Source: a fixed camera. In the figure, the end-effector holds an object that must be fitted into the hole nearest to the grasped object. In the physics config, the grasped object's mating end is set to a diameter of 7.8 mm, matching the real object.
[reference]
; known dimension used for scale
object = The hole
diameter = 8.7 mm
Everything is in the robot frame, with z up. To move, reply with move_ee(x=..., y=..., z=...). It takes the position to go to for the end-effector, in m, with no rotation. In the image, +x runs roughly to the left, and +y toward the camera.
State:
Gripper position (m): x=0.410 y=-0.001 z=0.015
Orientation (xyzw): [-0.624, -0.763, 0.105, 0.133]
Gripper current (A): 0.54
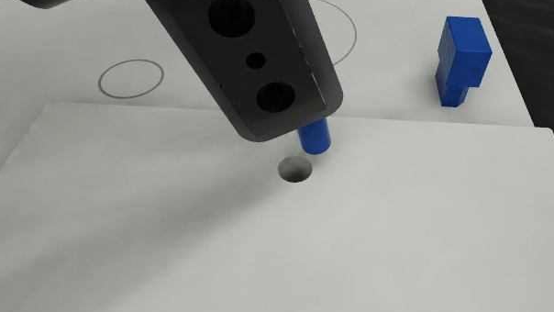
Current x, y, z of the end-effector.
x=0.410 y=-0.001 z=0.015
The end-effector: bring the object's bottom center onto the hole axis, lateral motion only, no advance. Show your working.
Now at x=0.410 y=-0.001 z=0.015
Move by x=0.006 y=0.004 z=0.000
x: 0.410 + 0.006 = 0.416
y: -0.001 + 0.004 = 0.003
z: 0.015 + 0.000 = 0.015
Answer: move_ee(x=0.416, y=0.003, z=0.015)
